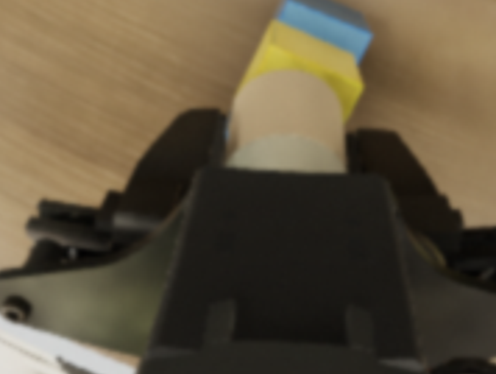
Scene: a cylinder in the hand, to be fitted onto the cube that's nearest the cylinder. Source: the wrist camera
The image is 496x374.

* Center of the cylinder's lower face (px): x=286, y=115
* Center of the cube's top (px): x=295, y=110

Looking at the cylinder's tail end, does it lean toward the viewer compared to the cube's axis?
No

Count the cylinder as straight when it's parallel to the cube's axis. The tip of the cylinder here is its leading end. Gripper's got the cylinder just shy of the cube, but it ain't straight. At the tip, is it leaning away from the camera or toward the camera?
Toward
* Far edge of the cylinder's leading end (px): x=286, y=158

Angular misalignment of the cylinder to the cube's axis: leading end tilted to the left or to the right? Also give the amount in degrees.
0°
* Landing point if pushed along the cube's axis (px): x=286, y=110

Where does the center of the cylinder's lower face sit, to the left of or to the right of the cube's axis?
Left

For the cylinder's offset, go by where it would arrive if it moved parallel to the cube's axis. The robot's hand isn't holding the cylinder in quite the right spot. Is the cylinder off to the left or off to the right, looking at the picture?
It's off to the left.
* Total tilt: 11°
